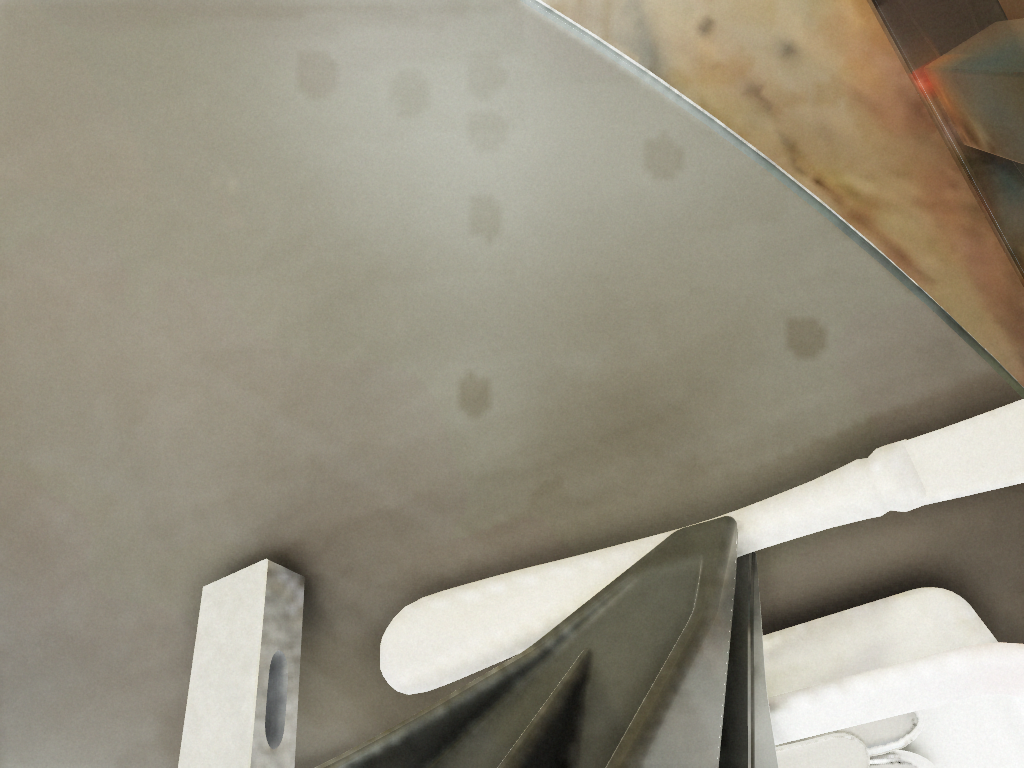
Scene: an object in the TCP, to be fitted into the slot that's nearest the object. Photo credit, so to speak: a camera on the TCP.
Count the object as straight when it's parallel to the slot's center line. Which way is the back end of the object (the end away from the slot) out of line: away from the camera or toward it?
Toward it
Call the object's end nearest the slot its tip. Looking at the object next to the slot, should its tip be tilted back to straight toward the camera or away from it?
Its tip should be tilted back toward the camera.
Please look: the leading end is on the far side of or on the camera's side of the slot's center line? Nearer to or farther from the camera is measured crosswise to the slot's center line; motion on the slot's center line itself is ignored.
far side
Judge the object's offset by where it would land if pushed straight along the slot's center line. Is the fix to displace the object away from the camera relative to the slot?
No
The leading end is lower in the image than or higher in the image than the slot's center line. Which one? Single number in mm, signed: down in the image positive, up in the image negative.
-0.3
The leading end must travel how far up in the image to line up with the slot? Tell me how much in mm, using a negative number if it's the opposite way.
-0.3
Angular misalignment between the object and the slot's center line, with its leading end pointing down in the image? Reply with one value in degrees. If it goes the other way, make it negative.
0
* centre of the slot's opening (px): (276, 698)
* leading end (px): (381, 658)
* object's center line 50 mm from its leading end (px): (571, 590)
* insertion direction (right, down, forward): [-0.85, 0.41, 0.35]
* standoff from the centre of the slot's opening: 22.0 mm
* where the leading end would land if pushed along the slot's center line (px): (307, 685)
